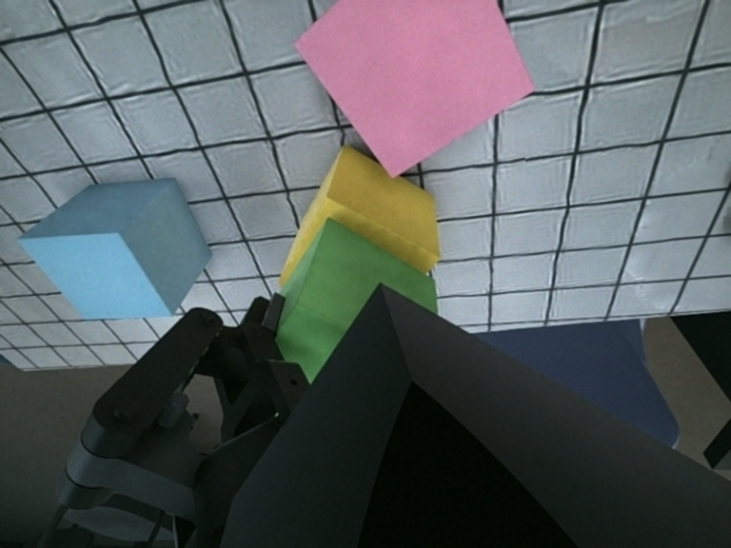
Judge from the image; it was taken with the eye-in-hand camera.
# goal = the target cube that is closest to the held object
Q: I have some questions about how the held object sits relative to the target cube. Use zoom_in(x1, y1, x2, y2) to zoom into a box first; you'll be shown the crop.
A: zoom_in(230, 150, 490, 410)
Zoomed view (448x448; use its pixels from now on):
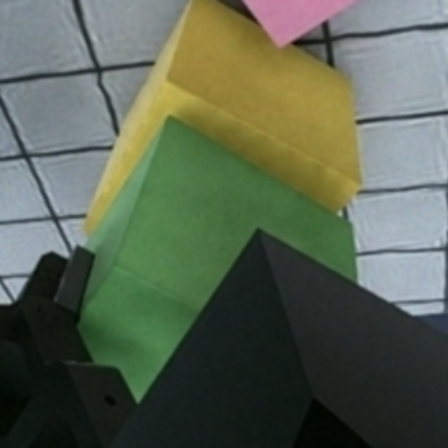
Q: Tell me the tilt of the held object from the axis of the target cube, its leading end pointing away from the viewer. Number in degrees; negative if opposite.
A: +5
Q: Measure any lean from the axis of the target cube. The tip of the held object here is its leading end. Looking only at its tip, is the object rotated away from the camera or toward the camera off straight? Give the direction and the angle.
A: Away from the camera, 5°
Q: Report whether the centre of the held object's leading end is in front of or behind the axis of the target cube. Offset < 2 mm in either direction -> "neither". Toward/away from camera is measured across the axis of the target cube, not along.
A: Behind
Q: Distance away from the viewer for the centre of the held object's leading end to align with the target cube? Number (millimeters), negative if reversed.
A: -10
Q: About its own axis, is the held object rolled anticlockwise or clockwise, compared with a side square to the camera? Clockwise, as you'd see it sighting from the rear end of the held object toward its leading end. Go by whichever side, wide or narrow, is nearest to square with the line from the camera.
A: Clockwise
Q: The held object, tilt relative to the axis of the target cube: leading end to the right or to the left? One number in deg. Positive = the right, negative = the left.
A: +1
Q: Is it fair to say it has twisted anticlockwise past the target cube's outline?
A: No
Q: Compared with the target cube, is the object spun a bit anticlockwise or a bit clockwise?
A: clockwise
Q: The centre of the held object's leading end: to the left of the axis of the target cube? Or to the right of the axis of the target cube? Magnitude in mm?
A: 0 mm
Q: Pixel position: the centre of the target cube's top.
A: (214, 211)
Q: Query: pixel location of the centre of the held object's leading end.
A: (207, 241)
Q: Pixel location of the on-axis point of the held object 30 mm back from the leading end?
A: (195, 301)
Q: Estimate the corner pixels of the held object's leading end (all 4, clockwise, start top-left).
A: (169, 111), (353, 221), (237, 342), (74, 259)
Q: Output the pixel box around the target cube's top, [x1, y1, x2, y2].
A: [79, 80, 364, 309]
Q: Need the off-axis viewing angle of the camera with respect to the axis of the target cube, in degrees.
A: 41°
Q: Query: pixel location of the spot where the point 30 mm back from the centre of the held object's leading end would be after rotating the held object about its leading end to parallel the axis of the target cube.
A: (195, 307)
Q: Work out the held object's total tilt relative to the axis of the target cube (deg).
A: 5°
